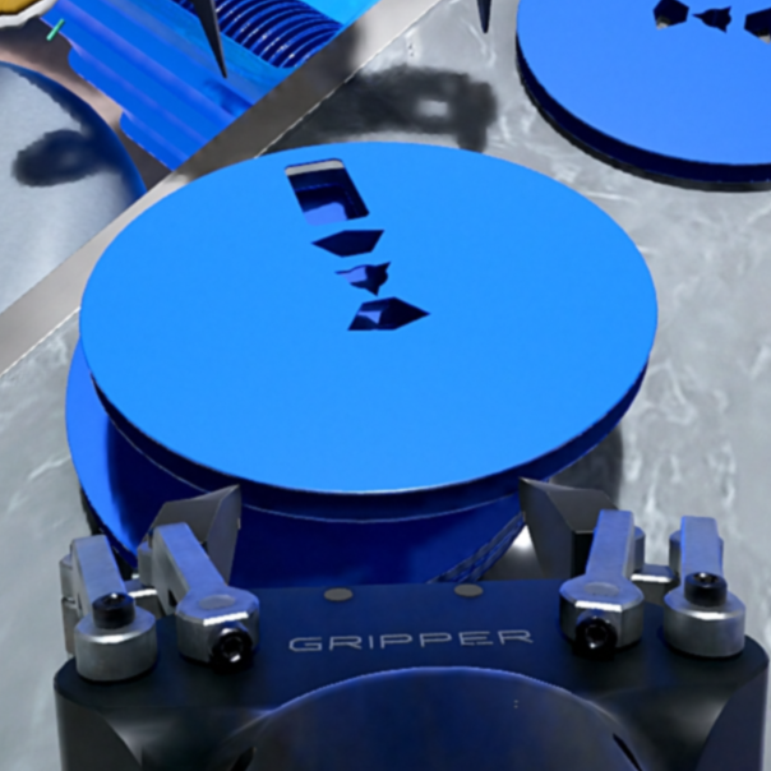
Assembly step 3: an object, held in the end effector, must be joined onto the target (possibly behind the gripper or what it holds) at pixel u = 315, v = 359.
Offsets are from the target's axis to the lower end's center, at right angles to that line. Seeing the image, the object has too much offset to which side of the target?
The right
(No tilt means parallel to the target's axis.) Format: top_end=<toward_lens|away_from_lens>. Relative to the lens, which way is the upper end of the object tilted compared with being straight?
top_end=away_from_lens
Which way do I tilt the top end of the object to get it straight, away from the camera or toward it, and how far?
Toward the camera, 16 degrees
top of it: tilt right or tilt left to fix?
left
